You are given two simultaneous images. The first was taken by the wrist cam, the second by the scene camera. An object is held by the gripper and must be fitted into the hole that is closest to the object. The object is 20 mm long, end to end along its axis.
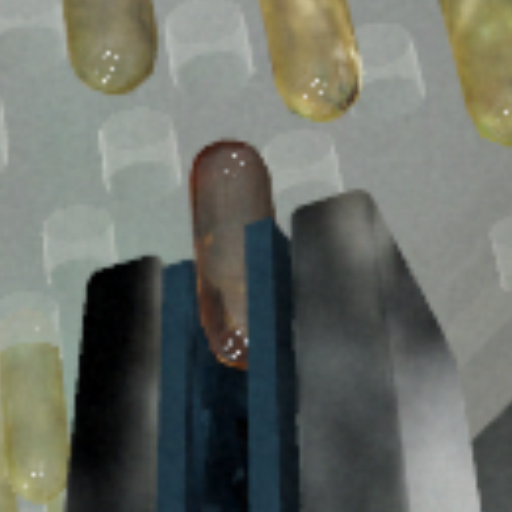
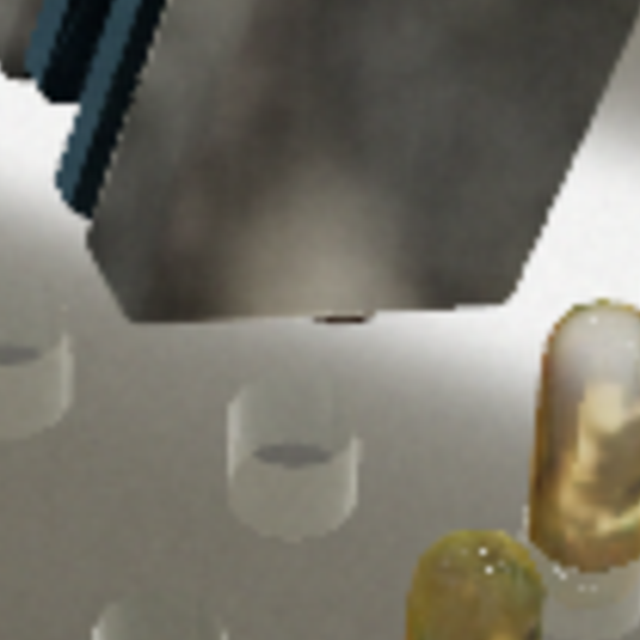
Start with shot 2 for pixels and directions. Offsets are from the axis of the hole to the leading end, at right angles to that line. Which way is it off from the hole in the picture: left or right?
Right

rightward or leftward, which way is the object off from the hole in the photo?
rightward

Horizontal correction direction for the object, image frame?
left

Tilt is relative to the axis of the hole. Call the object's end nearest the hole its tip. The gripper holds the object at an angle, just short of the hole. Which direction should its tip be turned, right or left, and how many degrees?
Right, 8 degrees

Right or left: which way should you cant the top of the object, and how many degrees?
Left, 8 degrees

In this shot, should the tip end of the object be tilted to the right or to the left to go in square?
It should be tilted to the right.
